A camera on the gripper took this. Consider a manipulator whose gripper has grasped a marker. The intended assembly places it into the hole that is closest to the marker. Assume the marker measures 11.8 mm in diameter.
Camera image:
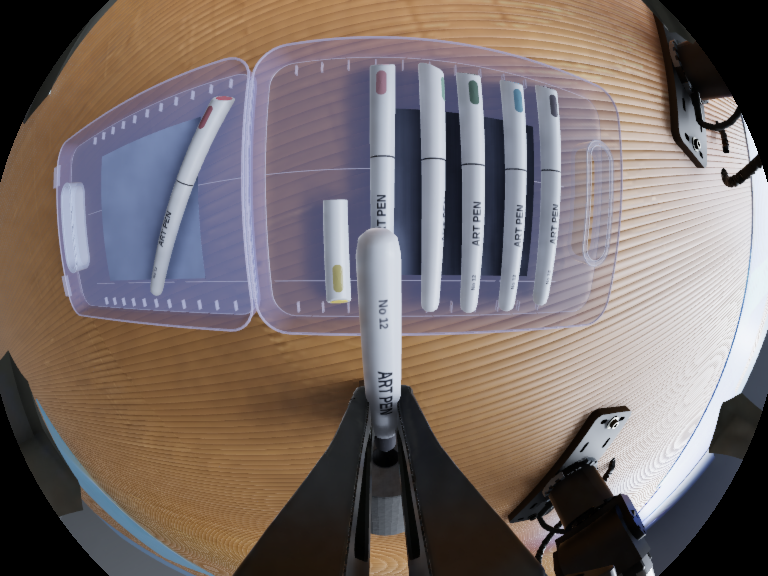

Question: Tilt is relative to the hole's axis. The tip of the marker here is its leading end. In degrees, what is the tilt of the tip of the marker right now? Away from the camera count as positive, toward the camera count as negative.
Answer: +15.3°

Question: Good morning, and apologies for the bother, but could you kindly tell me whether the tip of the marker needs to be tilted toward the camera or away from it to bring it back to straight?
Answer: Toward

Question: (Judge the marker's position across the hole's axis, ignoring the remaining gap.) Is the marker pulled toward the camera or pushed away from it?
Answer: pushed
